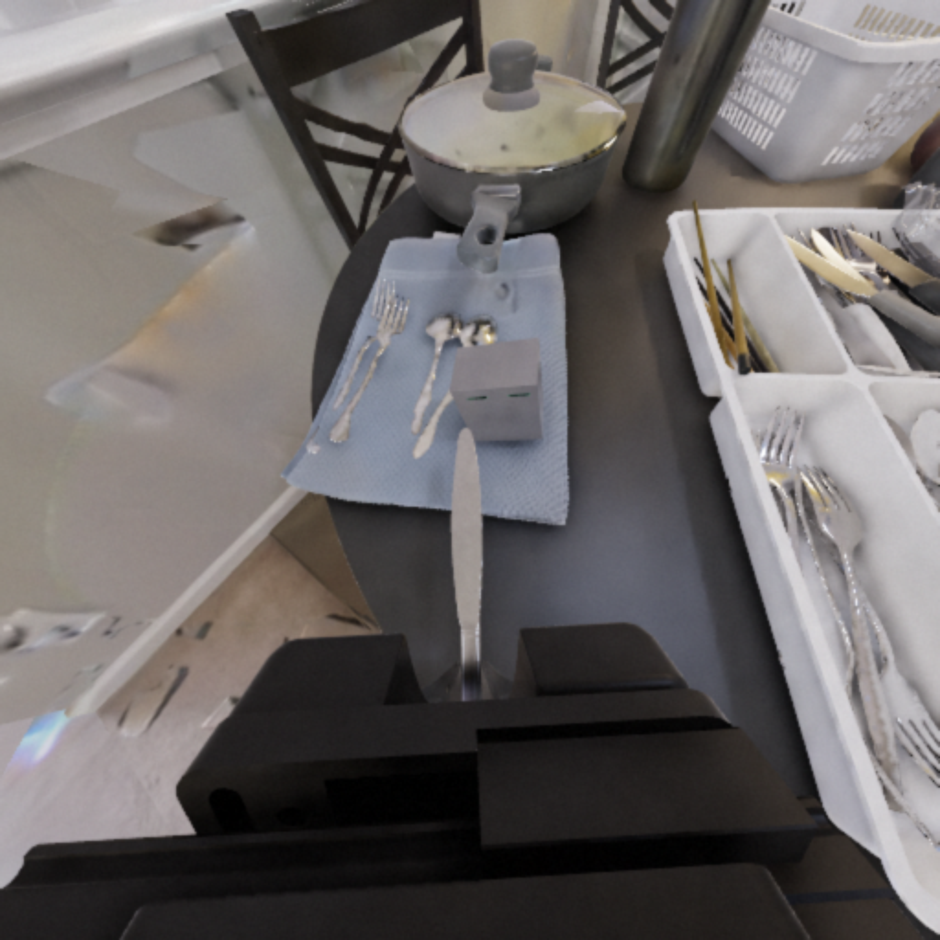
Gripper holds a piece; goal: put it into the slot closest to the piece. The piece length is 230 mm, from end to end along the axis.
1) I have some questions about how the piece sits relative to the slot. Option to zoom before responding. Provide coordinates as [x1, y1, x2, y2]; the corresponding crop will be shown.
[380, 320, 570, 510]
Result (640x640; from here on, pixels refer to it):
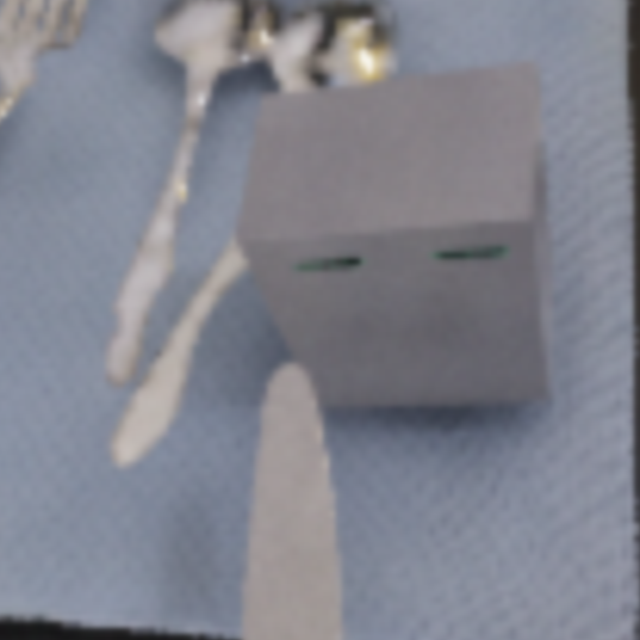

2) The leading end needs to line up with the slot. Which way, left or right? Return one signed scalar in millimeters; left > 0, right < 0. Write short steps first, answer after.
Leading end at (288, 365), slot at (328, 264)
Gap along the axis ≈ 19.5 mm
Pushed straight in, it lands at (301, 282)
Its miss has a component of 24.4 px left
Scale that way ≈ 5.11 px/mm
Offset = 24.4 / 5.11 = 4.8 mm
=> -4.8

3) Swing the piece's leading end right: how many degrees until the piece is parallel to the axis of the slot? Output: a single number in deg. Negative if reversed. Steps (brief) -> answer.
Leading end at (288, 365)
30 mm back along its center line: (292, 508)
If it were straight, that would be at (267, 506)
The difference has a component of 24.9 px right
At about 5.59 px/mm, that's 24.9 / 5.59 = 4.5 mm
Its rear end leans asin(4.5 / 30) = 9° that way, so its leading end points left
=> 9

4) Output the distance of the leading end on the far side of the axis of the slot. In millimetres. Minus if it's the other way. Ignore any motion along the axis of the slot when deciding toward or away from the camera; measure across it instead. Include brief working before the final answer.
Leading end at (288, 365), slot at (328, 264)
Gap along the axis ≈ 19.5 mm
Pushed straight in, it lands at (301, 282)
Its miss has a component of 21.9 px farther from the camera
Scale that way ≈ 3.12 px/mm
Offset = 21.9 / 3.12 = 7.0 mm
=> 7.0

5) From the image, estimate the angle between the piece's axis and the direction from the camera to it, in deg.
59 degrees

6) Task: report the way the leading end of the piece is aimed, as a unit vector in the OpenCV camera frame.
[-0.03, -0.92, 0.40]
